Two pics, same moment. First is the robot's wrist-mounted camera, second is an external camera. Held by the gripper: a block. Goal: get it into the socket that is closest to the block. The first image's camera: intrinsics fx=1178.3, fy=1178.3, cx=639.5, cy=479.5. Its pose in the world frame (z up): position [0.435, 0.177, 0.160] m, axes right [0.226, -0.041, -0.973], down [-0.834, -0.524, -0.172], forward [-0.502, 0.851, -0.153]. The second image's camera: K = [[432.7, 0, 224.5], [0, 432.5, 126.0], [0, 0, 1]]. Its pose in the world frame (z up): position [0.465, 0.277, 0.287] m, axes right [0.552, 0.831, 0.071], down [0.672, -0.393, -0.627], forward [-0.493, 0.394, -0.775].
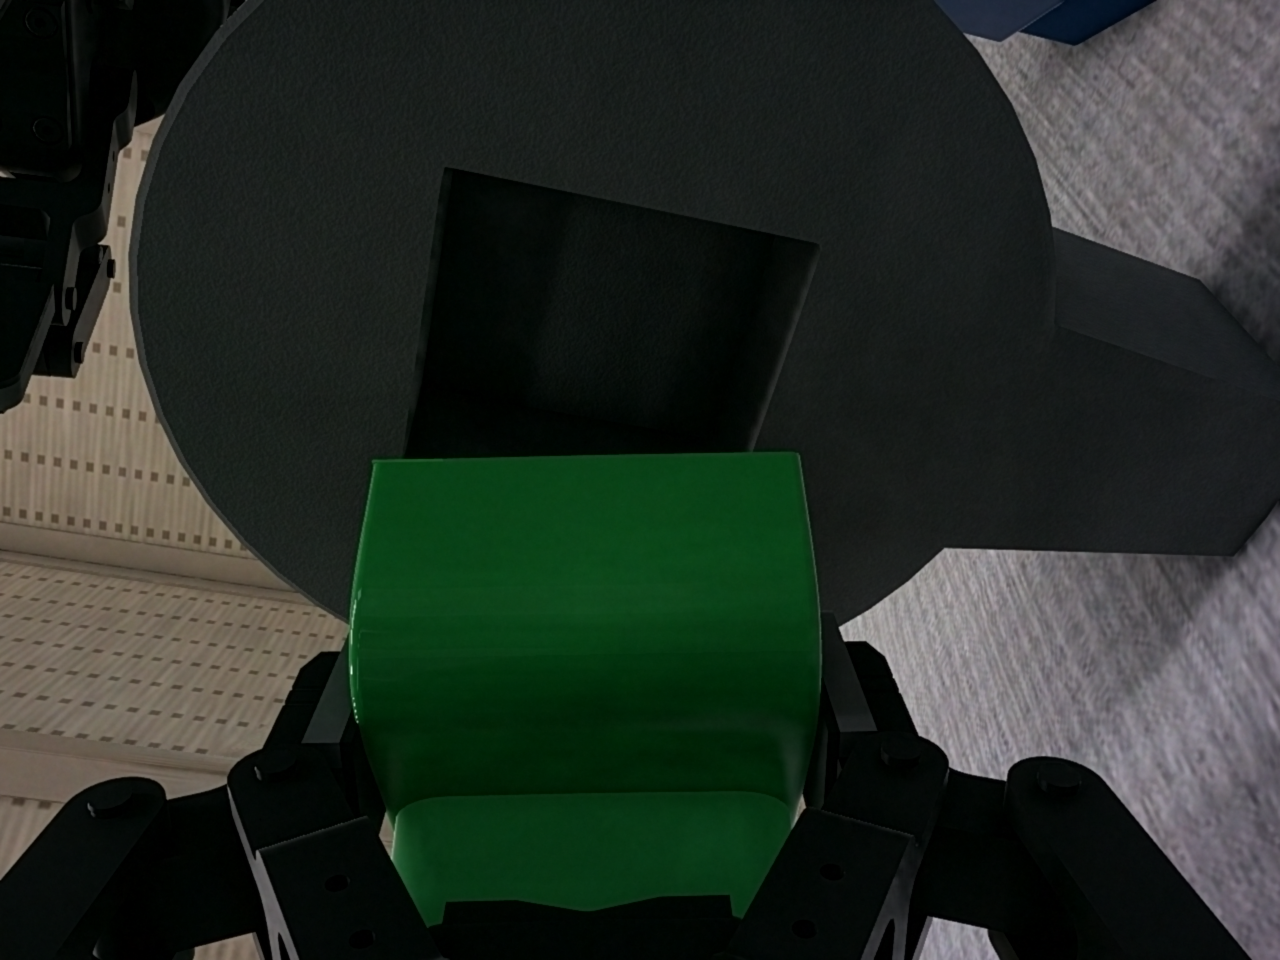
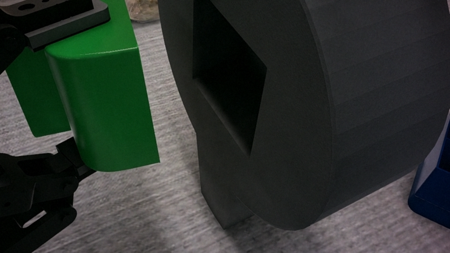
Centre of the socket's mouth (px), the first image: [598, 371]
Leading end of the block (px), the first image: [592, 583]
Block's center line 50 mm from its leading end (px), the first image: [590, 874]
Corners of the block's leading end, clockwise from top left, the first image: [369, 458], [801, 451], [766, 680], [427, 687]
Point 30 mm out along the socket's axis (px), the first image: [597, 467]
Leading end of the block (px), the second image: [140, 74]
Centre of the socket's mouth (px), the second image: [222, 74]
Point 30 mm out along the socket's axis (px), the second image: [166, 93]
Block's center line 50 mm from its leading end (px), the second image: [34, 94]
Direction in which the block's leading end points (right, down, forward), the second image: [0.96, -0.21, 0.19]
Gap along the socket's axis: 34.7 mm
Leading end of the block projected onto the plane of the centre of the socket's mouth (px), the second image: [203, 54]
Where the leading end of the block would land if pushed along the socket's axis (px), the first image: [593, 463]
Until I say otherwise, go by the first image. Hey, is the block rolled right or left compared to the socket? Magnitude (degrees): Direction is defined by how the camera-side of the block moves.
Left, 13.3°
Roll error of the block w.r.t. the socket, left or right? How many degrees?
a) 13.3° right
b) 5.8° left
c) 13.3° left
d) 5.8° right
c
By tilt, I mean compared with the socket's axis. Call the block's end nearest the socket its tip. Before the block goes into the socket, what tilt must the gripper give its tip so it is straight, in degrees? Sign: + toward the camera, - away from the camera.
-12.8°
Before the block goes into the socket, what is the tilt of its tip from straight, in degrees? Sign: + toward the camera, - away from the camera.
+12.8°
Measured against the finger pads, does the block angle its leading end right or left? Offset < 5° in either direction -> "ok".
ok
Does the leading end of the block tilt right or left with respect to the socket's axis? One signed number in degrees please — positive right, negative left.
-0.3
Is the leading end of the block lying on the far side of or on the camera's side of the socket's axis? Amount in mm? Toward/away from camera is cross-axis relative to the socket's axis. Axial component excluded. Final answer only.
Far side, 20.5 mm
